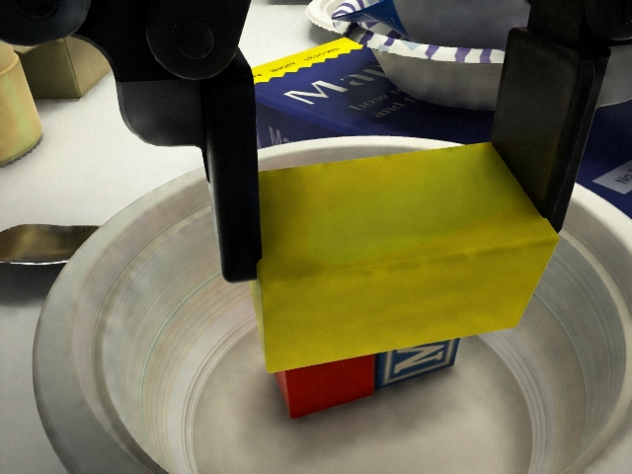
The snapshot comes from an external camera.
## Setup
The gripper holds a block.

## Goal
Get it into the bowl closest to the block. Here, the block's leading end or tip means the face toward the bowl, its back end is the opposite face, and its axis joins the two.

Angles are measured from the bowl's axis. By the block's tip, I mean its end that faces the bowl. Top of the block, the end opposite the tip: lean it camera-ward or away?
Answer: Away
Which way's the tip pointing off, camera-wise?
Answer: Away from the camera.
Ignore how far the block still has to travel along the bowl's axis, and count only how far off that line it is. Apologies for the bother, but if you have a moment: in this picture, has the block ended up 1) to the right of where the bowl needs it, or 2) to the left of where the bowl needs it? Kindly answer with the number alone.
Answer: 1
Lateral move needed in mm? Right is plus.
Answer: -5 mm
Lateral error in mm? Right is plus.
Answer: 5 mm
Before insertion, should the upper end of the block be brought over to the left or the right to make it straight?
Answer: left
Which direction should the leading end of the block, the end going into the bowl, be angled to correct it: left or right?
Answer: right
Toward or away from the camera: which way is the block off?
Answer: Toward the camera
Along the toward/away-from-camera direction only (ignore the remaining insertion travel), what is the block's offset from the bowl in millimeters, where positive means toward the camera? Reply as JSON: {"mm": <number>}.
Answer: {"mm": 19}
